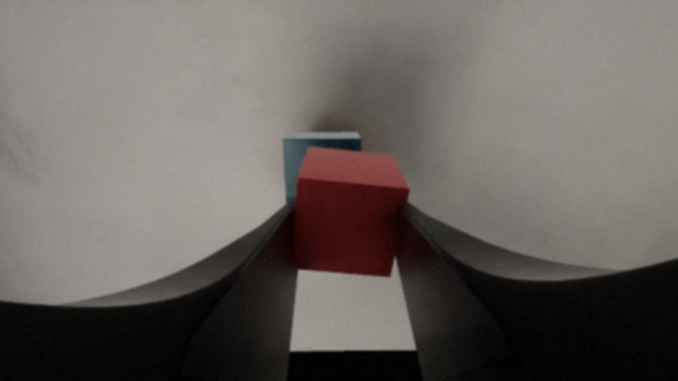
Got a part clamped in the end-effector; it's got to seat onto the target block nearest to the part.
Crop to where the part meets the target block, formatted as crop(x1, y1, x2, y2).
crop(220, 80, 460, 320)
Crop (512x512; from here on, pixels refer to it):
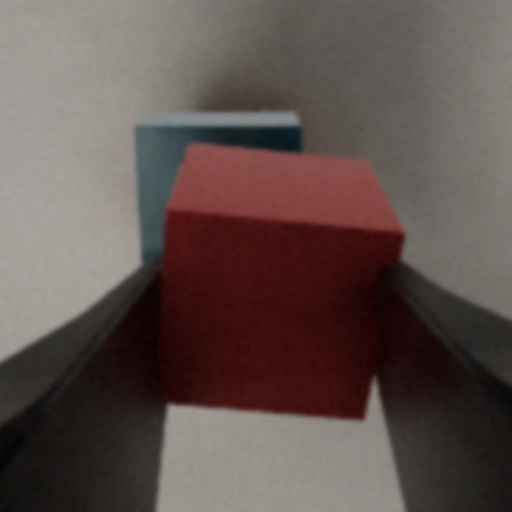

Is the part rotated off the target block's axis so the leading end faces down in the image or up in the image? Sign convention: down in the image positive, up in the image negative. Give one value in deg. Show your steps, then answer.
Leading end at (268, 232)
30 mm back along its center line: (271, 296)
If it were straight, that would be at (271, 274)
The difference has a component of 22.4 px down in the image
At about 4.96 px/mm, that's 22.4 / 4.96 = 4.5 mm
Its back end leans asin(4.5 / 30) = 9° that way, so its leading end points up in the image
Answer: -9

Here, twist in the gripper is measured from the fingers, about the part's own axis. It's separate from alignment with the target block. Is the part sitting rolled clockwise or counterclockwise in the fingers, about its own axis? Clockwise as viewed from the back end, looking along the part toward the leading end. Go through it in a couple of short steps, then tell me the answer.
Across its leading end, its midline runs from (183, 224) to (353, 241)
Square in the fingers, that would run from (183, 238) to (354, 227)
So it's rolled about 10° clockwise
Answer: clockwise

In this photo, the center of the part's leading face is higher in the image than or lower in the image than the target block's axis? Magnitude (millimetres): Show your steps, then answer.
Leading end at (268, 232), target block at (219, 207)
Gap along the axis ≈ 9.2 mm
Pushed straight on, it lands at (268, 222)
Its miss has a component of 15.5 px down in the image
Scale that way ≈ 3.93 px/mm
Offset = 15.5 / 3.93 = 3.9 mm
Answer: lower, 3.9 mm

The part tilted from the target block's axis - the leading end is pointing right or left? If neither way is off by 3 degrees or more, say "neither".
neither

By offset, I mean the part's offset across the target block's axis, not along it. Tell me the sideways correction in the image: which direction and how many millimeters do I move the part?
Left, 11.9 mm

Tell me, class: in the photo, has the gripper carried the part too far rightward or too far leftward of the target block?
It has carried it too far rightward.

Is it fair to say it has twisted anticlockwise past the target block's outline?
No
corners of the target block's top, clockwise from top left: (133, 125), (303, 124), (300, 284), (142, 284)
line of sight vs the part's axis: 24 degrees
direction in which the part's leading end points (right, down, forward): [0.00, -0.41, 0.91]
